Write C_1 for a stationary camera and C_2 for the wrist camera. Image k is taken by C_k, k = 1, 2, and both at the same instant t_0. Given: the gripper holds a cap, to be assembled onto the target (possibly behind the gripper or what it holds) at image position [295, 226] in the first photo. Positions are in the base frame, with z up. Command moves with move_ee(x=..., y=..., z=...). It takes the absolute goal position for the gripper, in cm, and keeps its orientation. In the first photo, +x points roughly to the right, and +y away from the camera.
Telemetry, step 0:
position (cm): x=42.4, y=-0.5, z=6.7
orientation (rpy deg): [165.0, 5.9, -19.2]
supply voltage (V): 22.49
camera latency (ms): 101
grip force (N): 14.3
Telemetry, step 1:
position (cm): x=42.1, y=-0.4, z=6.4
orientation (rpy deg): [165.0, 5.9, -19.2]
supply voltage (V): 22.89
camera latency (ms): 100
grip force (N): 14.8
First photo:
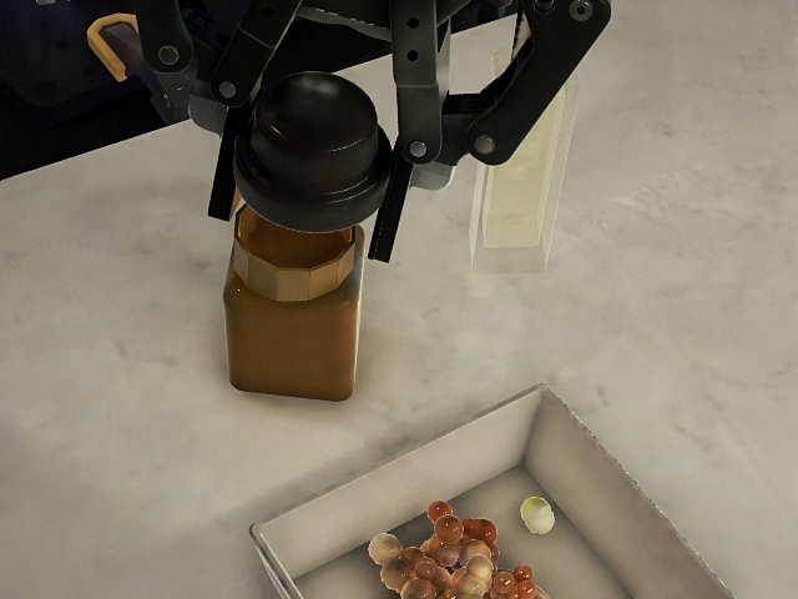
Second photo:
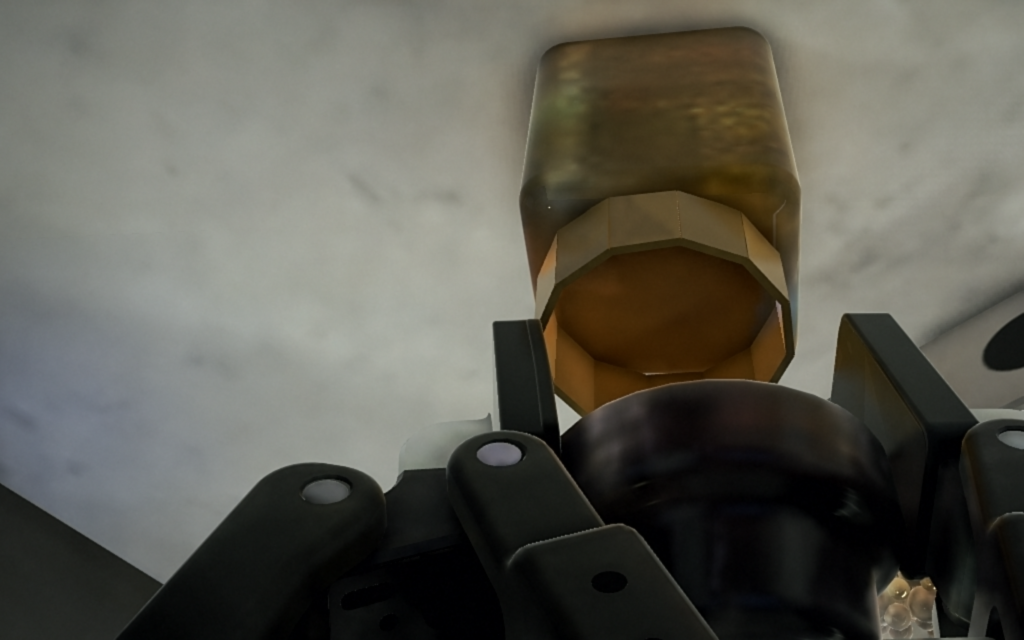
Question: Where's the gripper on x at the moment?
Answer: 42.1 cm
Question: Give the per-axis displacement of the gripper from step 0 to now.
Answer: x=-0.3, y=0.1, z=-0.3
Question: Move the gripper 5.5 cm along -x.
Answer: move_ee(x=36.6, y=-0.4, z=6.4)
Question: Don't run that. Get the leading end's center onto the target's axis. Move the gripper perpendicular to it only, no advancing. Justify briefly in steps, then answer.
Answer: Now at x=42.1, y=-0.4, z=6.4
Move by x=-0.4, y=0.4, z=0.0
x: 42.1 - 0.4 = 41.7
y: -0.4 + 0.4 = 0.0
z: 6.4 + 0.0 = 6.4
Answer: move_ee(x=41.7, y=0.0, z=6.4)
